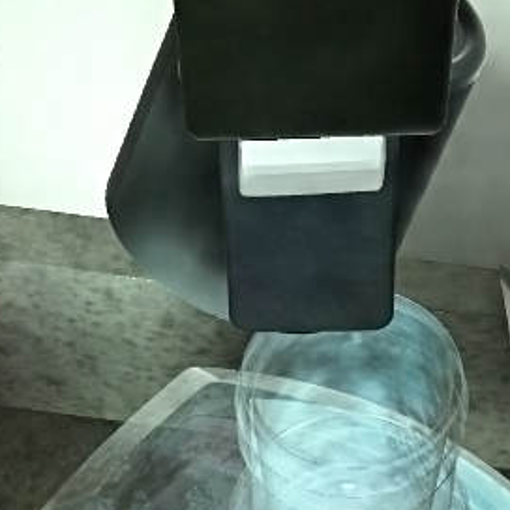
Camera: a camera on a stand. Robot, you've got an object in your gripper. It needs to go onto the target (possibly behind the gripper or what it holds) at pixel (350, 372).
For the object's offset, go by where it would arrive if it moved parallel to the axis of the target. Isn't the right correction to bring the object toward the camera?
Yes
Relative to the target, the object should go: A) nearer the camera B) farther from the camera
A
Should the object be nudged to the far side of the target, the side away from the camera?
No
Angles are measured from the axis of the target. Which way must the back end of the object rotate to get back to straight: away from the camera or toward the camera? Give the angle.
Toward the camera, 14°
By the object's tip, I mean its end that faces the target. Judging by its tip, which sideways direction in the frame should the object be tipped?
Right
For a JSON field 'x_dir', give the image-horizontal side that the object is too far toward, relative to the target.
left
